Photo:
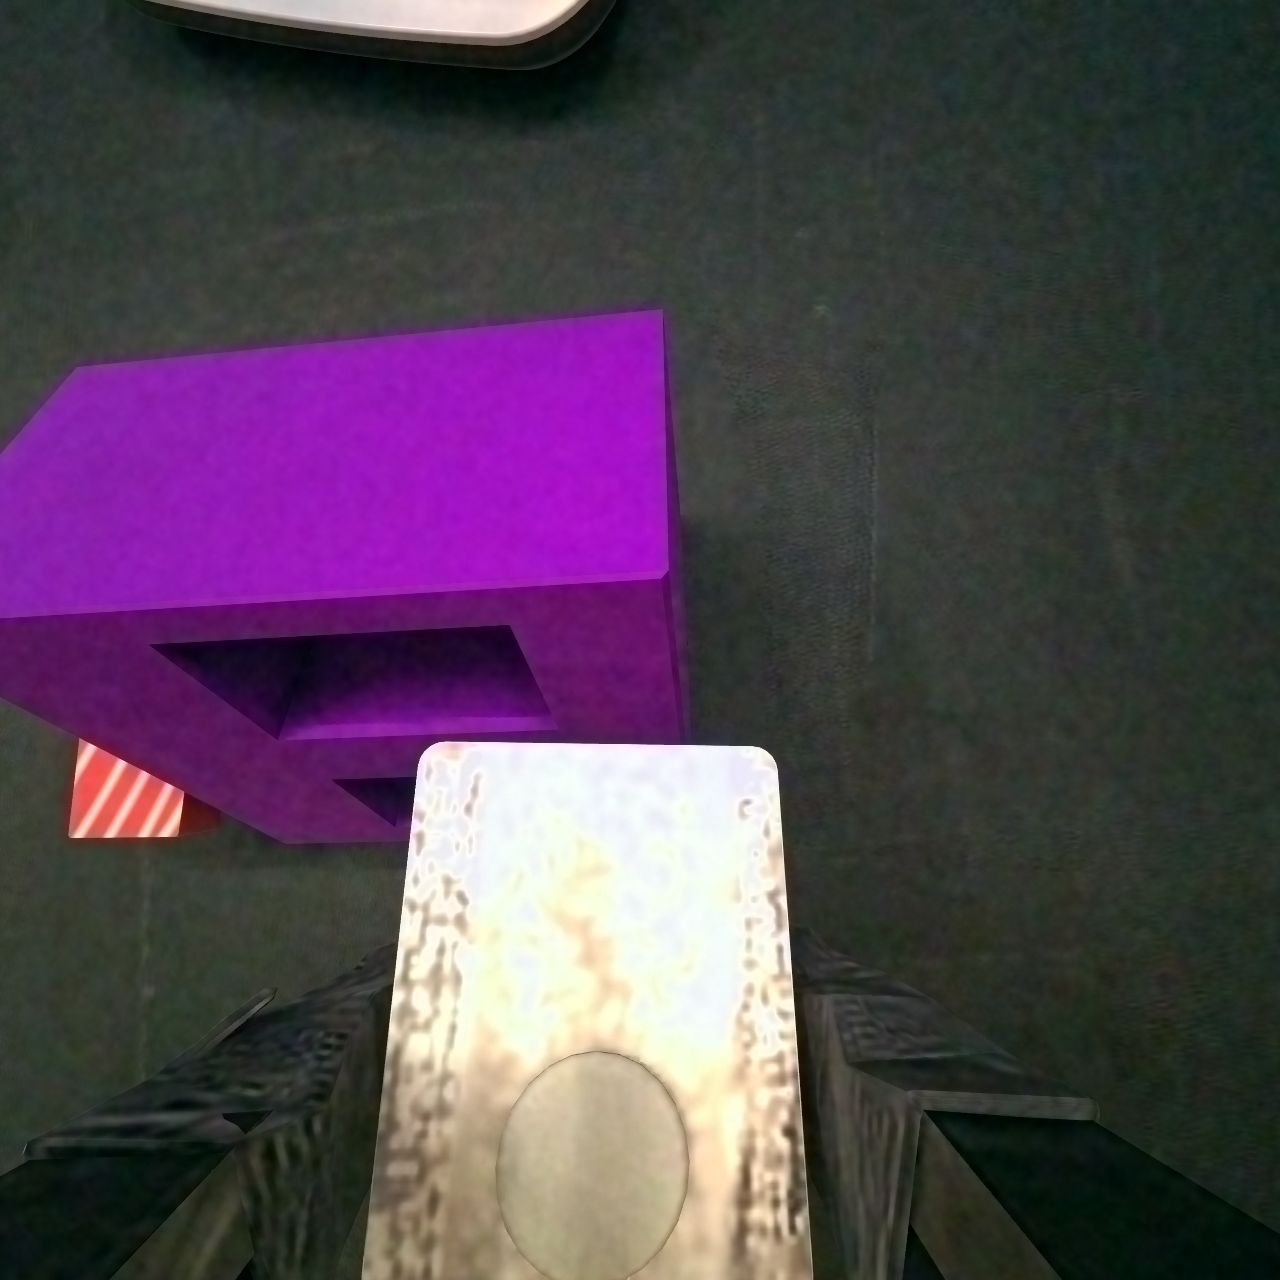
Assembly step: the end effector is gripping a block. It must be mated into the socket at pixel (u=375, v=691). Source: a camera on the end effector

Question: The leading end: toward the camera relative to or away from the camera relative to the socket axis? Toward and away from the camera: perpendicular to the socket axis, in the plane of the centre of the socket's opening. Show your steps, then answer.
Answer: Leading end at (601, 759), socket at (375, 691)
Gap along the axis ≈ 4.4 mm
Pushed straight in, it lands at (602, 725)
Its miss has a component of 5.3 px away from the camera
Scale that way ≈ 3.92 px/mm
Offset = 5.3 / 3.92 = 1.4 mm
Final answer: Away

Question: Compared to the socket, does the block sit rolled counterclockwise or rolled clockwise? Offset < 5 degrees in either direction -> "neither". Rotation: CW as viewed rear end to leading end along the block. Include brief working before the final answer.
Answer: Across its leading end, its midline runs from (447, 757) to (750, 761)
Matched to the socket, that would run from (455, 760) to (754, 757)
So it's rolled about 10° clockwise
Final answer: Clockwise

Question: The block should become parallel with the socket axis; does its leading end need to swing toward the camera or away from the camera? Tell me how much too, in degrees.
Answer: 15 degrees away

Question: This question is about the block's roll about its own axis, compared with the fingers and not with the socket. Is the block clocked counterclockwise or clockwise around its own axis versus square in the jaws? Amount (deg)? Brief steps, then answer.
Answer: Across its leading end, its midline runs from (447, 757) to (750, 761)
Square in the fingers, that would run from (448, 757) to (751, 760)
So it's rolled about 1° clockwise
Final answer: 1 degree clockwise

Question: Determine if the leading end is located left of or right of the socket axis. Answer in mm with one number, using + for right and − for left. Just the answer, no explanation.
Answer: 26.2

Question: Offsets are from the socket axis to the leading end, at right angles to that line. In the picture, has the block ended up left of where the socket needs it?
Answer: No
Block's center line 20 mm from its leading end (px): (596, 946)
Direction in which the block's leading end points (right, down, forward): [0.01, -0.95, 0.33]
